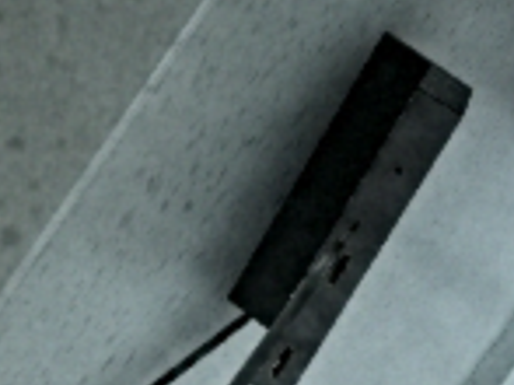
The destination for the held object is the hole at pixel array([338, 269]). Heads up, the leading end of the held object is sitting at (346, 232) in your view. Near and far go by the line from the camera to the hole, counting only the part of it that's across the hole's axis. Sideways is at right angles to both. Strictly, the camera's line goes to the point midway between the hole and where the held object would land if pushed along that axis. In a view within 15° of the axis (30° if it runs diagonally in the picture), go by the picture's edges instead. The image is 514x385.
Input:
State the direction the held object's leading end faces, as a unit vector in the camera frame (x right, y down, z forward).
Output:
[0.18, -0.30, 0.94]

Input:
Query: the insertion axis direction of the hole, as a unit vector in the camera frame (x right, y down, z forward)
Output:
[0.15, -0.31, 0.94]

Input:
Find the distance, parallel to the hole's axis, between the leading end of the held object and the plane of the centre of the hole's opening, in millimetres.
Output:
6.5 mm

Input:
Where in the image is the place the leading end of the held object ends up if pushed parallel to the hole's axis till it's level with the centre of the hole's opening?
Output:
(351, 224)

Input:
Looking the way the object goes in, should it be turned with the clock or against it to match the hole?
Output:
Against it

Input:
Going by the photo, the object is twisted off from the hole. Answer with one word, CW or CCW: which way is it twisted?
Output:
CW

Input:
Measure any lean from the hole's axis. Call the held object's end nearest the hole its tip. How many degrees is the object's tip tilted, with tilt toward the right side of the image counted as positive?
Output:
2°

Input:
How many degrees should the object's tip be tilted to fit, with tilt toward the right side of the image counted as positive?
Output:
-2°

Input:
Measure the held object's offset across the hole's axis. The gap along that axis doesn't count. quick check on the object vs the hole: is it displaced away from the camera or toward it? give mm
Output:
toward the camera, 10.0 mm

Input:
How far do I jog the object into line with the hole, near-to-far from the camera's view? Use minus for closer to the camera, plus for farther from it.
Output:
+10.0 mm

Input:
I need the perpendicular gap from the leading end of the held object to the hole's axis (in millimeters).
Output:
10.2
